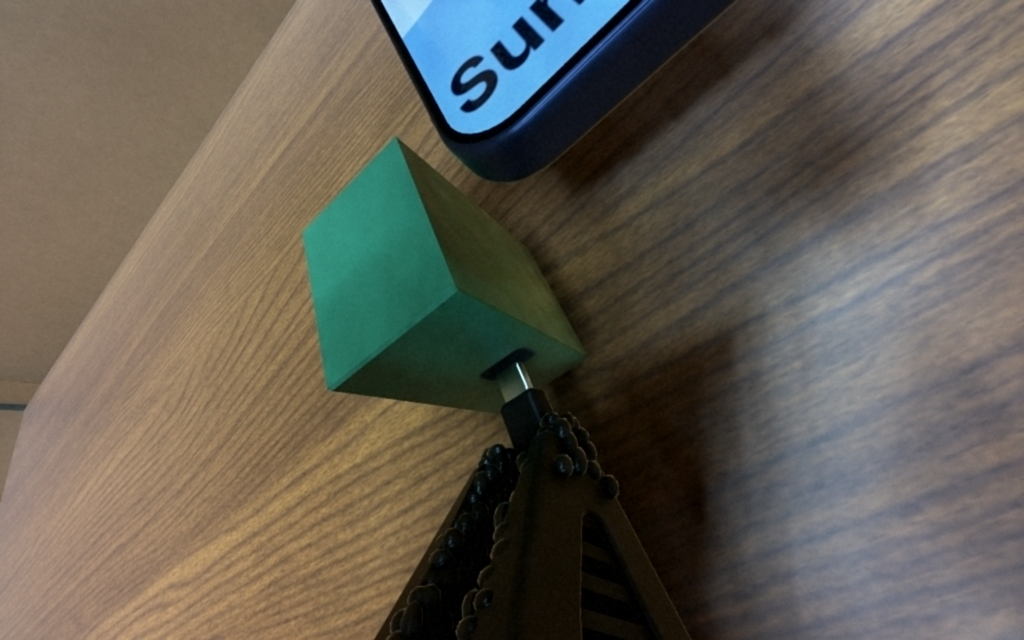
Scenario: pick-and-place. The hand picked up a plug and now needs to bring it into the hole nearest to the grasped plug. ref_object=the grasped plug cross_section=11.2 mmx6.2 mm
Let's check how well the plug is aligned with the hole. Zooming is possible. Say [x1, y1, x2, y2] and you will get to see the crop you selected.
[440, 320, 600, 480]
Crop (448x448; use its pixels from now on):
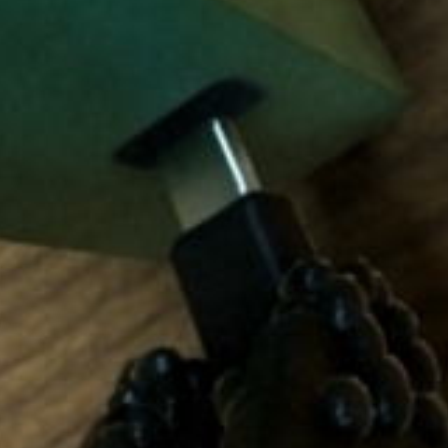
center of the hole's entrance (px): (189, 125)
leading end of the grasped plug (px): (190, 133)
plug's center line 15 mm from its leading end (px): (258, 299)
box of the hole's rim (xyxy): [106, 75, 269, 170]
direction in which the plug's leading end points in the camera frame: [-0.37, -0.83, 0.42]
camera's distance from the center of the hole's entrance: 9.5 cm

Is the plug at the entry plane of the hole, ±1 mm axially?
yes
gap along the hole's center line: 0.0006 m
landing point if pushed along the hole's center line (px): (188, 127)
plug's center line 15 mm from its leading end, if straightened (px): (259, 294)

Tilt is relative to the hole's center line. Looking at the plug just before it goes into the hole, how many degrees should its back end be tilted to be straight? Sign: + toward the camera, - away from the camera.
+5°

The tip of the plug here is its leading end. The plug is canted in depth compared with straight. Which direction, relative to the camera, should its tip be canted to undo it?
Away from the camera

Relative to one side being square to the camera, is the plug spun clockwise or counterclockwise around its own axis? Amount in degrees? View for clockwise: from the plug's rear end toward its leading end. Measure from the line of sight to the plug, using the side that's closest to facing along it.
counterclockwise, 36°

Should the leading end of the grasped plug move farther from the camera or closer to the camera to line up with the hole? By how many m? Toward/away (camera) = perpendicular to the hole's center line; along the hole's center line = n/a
closer, 0.0003 m

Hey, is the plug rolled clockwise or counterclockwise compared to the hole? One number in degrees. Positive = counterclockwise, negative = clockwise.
11

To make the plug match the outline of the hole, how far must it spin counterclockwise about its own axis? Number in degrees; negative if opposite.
-11
